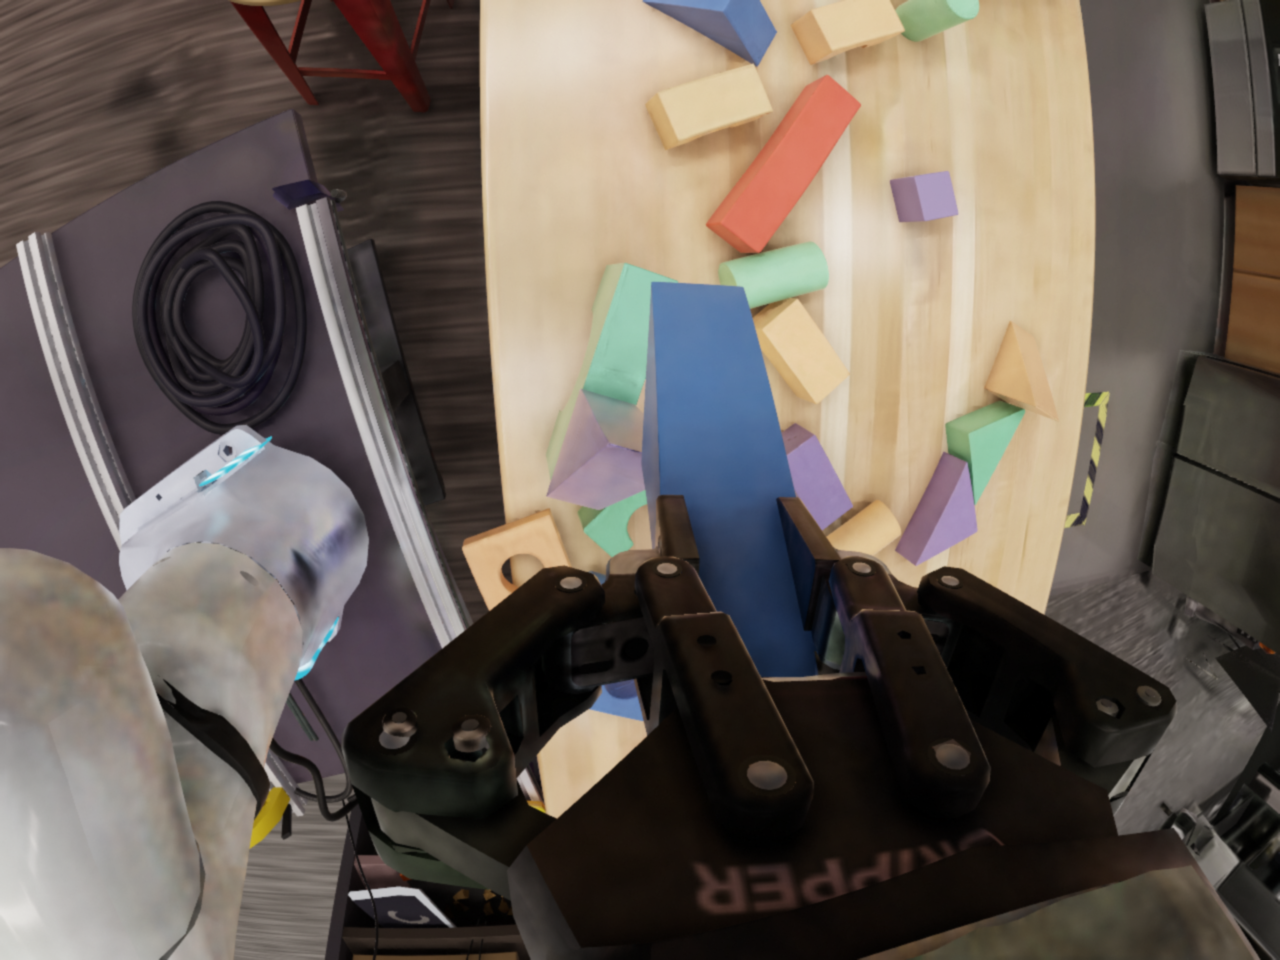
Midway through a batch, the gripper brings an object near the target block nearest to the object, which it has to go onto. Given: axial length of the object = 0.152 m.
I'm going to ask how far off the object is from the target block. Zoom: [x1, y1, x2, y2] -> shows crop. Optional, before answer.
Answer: [530, 100, 1140, 710]
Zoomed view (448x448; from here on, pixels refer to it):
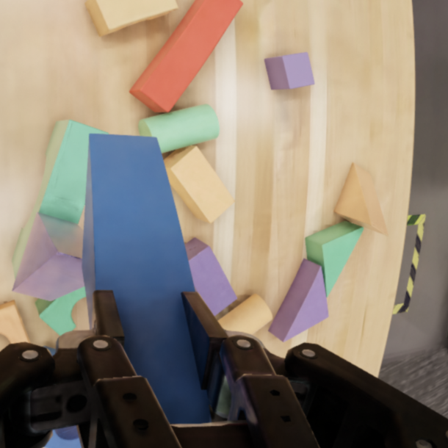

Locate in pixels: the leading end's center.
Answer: [118, 203]

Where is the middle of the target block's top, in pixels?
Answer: [74, 172]

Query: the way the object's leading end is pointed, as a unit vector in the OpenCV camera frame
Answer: [-0.04, -0.36, 0.93]

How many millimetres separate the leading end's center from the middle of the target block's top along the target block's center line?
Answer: Hard to tell from nearly end-on: probably 148 to 190 mm. A side view would help.

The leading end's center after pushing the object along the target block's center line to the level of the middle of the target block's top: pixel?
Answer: [69, 175]

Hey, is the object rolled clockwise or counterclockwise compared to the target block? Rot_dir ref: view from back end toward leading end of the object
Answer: Counterclockwise

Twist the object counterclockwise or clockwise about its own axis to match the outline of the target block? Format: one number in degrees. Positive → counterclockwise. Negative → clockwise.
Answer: -16

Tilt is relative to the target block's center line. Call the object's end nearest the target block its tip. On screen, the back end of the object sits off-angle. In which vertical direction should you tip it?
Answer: Up

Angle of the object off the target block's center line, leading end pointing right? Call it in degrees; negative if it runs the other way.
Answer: 9

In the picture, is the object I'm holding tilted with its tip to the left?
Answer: No

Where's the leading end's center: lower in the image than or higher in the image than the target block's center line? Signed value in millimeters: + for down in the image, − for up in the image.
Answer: 2.7
